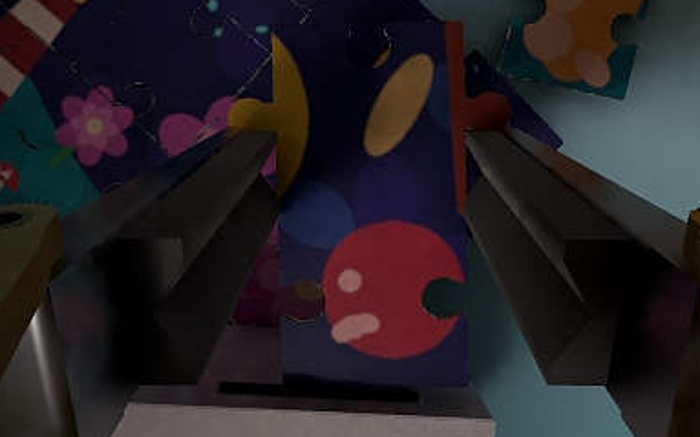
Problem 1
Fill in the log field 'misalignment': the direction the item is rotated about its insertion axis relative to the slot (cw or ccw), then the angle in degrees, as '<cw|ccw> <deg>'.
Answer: cw 4
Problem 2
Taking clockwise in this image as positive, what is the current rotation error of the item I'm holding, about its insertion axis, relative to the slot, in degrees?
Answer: +4°
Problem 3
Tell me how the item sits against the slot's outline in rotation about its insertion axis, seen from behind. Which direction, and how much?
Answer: Clockwise, 4 degrees
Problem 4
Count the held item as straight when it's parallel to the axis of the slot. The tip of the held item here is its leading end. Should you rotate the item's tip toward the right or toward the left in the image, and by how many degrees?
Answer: Toward the left, 6°
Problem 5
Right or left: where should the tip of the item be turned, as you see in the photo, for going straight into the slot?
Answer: left
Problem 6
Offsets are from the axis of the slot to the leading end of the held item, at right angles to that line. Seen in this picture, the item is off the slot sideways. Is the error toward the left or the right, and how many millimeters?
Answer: Toward the right, 13.6 mm
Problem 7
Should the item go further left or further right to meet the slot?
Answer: left
